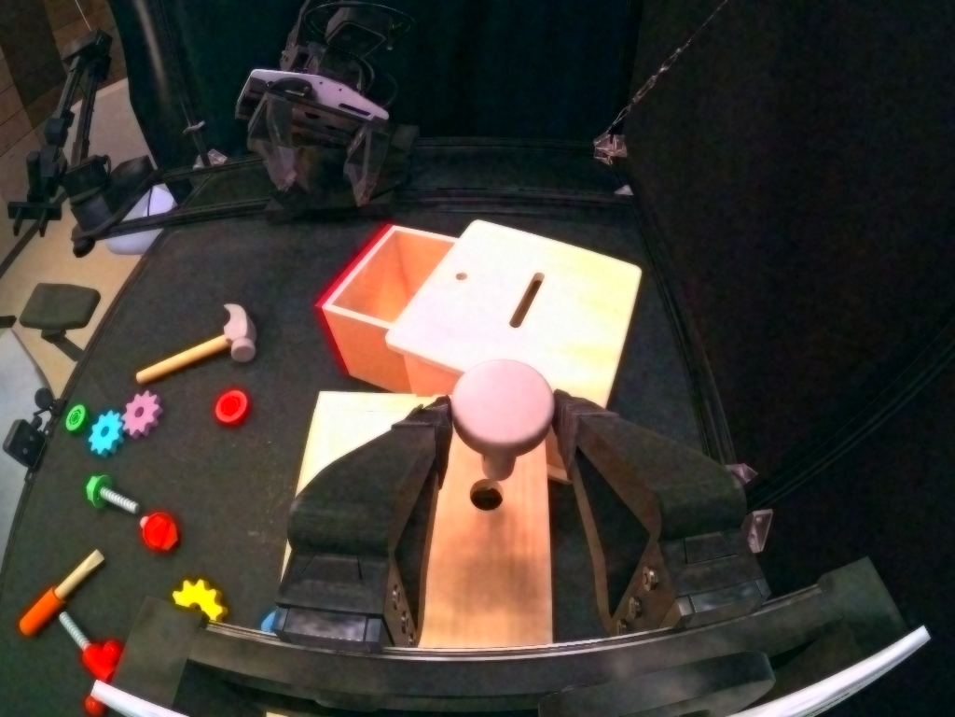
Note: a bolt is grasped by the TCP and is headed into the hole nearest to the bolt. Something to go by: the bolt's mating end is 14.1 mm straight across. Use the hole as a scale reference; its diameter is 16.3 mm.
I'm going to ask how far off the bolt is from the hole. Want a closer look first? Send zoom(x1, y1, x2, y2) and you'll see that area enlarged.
zoom(380, 370, 540, 530)
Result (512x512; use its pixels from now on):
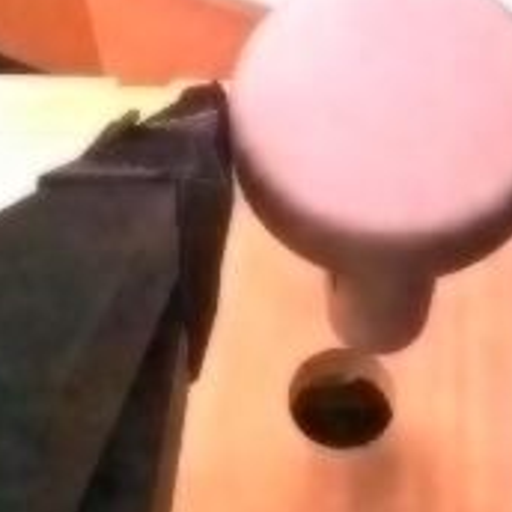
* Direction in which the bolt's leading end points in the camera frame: [0.01, 0.61, 0.79]
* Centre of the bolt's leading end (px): [377, 309]
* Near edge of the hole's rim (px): [338, 449]
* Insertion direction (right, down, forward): [0.00, 0.60, 0.80]
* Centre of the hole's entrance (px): [342, 397]
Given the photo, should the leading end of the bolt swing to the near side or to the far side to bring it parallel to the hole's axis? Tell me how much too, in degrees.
Far side, 1°
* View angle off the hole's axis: 19°
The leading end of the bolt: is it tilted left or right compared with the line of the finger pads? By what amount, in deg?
0°
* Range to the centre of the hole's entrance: 21.2 cm
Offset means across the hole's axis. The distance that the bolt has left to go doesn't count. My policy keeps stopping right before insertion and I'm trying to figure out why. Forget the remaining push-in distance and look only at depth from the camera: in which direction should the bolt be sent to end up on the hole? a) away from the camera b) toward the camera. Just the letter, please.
b
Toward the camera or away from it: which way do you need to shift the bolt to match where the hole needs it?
Toward
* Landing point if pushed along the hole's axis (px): [370, 375]
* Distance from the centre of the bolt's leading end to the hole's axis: 6 mm
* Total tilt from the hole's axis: 1°
